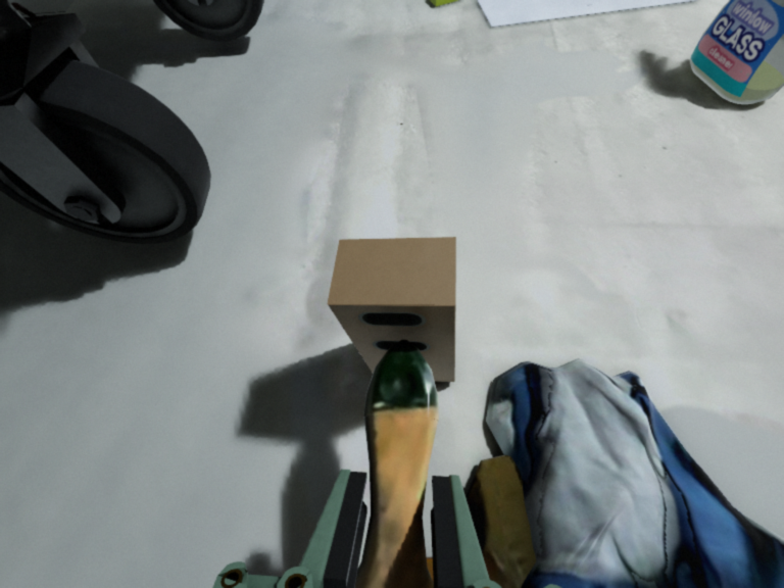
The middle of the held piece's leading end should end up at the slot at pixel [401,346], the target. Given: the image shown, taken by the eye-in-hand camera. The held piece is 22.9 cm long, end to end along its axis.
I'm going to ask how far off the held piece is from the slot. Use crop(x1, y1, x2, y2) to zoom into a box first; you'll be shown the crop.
crop(230, 248, 570, 588)
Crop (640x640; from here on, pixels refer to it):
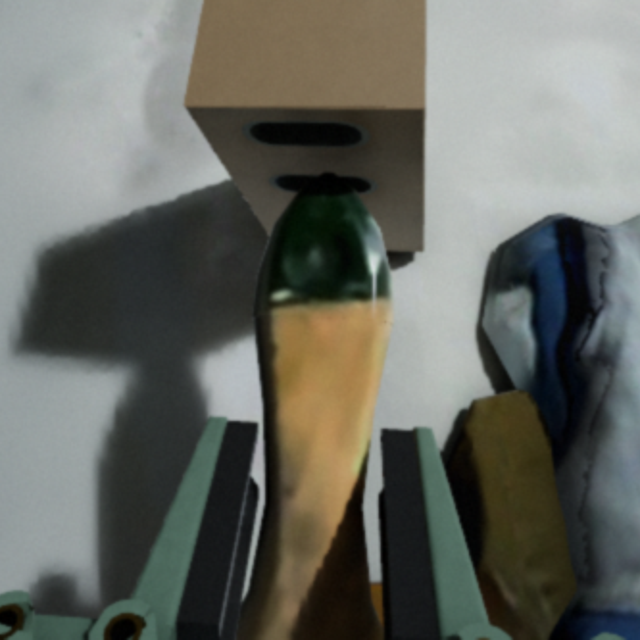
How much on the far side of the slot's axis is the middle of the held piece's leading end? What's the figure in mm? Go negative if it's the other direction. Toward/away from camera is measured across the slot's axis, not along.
-19.9
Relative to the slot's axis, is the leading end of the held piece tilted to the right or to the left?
Left
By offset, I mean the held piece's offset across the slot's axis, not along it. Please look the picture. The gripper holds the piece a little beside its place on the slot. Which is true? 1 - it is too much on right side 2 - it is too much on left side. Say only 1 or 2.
1
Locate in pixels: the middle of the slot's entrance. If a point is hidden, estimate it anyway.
(322, 184)
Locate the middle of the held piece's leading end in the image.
(328, 174)
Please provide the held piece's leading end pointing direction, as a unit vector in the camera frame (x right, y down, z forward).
[0.06, -0.88, 0.46]
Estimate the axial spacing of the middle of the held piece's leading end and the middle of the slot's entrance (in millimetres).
4.2 mm
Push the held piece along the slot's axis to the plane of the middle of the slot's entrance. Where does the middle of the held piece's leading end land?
(329, 161)
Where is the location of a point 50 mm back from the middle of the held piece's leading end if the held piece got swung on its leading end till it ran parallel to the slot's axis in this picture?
(315, 357)
